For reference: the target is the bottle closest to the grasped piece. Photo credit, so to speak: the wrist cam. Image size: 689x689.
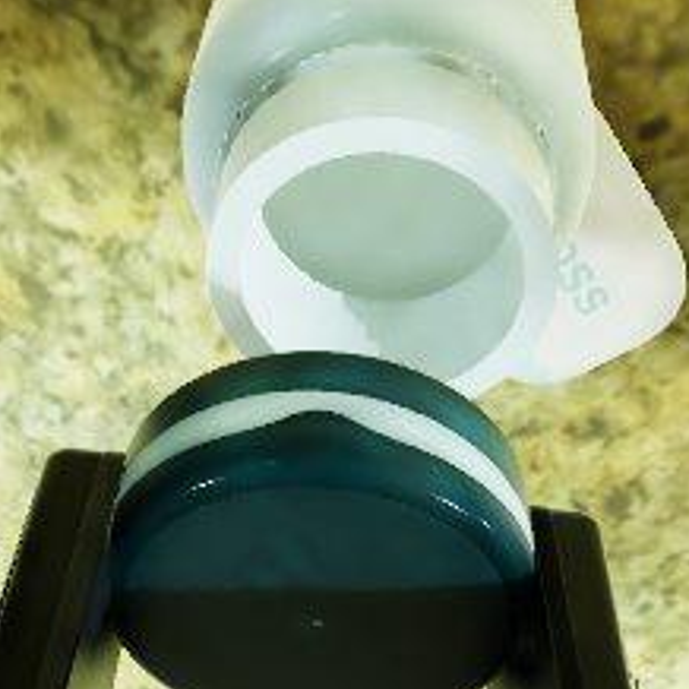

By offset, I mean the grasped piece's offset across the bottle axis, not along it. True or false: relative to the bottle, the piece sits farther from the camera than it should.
True
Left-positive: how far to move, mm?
-4 mm
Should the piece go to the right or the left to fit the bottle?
It should go to the right.
